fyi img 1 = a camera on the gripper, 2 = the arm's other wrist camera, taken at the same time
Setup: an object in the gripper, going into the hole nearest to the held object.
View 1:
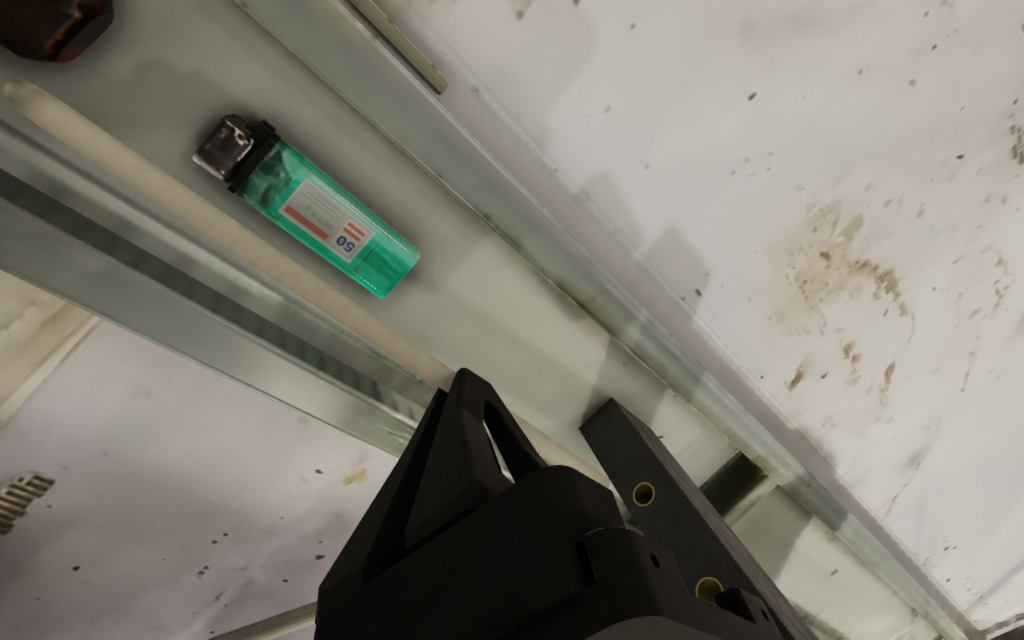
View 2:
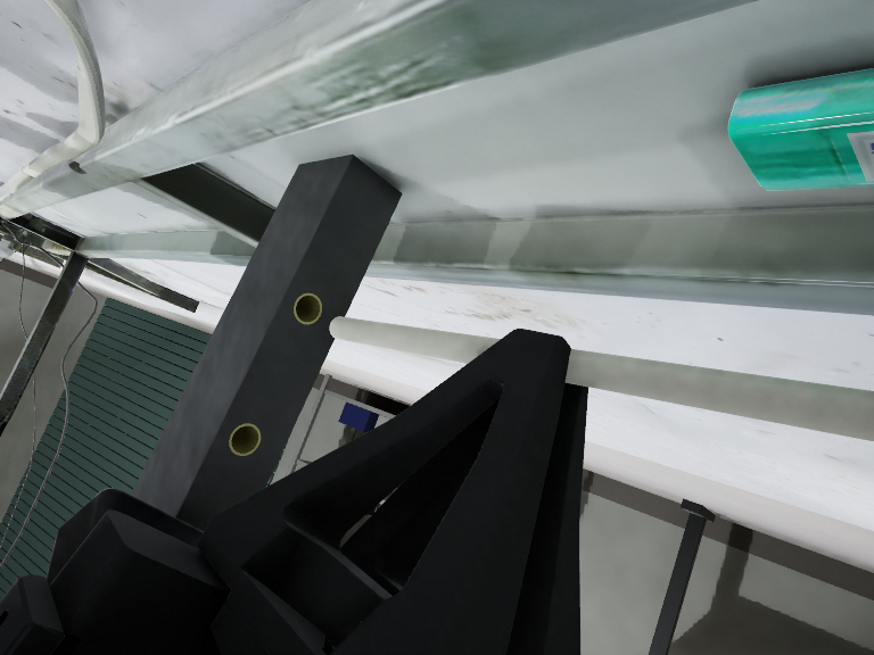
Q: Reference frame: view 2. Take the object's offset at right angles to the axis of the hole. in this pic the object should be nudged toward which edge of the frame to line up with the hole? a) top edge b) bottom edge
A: a

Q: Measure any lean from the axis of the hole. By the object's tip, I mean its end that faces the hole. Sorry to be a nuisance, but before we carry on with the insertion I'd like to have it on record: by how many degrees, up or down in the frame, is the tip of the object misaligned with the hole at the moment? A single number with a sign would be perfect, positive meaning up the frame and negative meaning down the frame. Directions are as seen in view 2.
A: -1.7°

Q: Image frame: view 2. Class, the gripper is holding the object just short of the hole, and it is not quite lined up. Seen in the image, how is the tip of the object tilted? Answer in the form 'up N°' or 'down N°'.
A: down 1.7°

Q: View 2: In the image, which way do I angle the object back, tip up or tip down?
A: Tip up

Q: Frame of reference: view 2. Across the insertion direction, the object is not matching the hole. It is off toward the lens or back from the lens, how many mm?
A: Toward the lens, 6 mm.
